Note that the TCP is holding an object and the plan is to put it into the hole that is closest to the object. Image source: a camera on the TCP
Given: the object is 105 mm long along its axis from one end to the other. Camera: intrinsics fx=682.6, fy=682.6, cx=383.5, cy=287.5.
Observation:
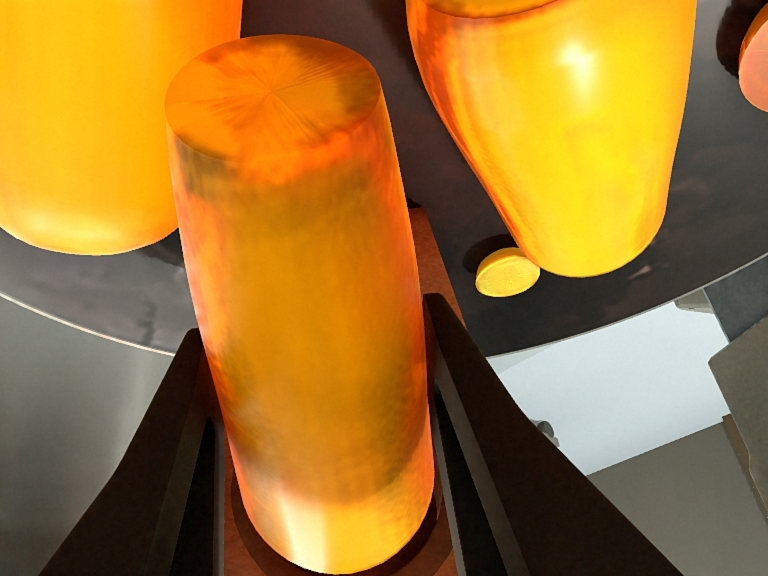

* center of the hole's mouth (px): [348, 485]
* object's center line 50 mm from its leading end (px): [318, 356]
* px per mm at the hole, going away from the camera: 4.0
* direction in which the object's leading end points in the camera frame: [0.01, 0.62, 0.78]
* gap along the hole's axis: 9.1 mm
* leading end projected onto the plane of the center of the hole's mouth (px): [339, 487]
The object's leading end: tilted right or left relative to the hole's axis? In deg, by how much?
right, 0.5°
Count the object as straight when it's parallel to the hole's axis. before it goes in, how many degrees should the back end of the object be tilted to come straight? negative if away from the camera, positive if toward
+2.0°
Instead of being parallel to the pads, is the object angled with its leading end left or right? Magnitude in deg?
right, 0.8°
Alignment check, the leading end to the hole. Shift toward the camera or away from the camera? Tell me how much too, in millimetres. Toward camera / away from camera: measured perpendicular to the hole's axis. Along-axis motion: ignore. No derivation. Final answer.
away, 0.2 mm
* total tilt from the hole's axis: 2.0°
